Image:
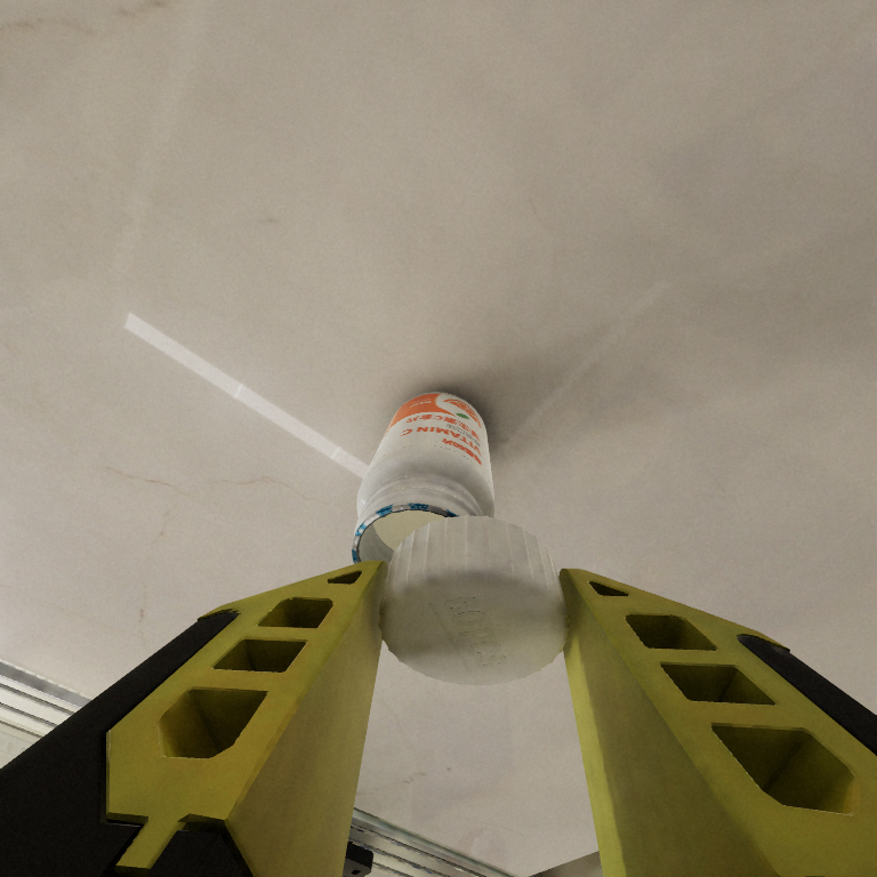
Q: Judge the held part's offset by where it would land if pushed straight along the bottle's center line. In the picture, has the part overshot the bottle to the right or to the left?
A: It has overshot to the right.
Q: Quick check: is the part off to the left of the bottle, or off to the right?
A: It's off to the right.
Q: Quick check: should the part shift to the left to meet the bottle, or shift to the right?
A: It should shift to the left.
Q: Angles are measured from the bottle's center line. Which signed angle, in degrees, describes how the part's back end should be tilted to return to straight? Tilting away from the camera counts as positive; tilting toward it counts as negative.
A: -3°
